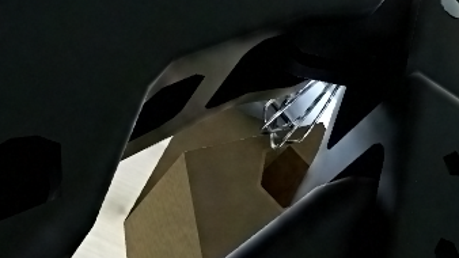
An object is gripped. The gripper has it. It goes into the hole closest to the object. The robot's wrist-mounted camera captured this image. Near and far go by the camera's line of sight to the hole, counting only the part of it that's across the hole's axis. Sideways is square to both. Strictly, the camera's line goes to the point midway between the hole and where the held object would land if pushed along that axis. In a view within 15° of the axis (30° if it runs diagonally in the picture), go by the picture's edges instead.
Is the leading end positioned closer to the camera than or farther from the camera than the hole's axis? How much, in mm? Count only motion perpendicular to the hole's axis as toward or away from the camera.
2 mm farther
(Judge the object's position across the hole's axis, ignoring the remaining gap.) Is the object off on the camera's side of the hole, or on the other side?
the other side
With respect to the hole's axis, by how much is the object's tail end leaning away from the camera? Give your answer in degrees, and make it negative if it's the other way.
-9
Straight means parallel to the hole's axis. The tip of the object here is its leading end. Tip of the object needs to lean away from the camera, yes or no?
No
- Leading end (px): (271, 134)
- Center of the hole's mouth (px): (287, 175)
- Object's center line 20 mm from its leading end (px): (296, 109)
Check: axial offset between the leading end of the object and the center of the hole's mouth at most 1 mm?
No
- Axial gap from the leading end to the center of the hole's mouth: 5 mm
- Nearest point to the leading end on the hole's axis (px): (294, 168)
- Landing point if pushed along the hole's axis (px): (264, 141)
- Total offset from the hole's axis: 15 mm
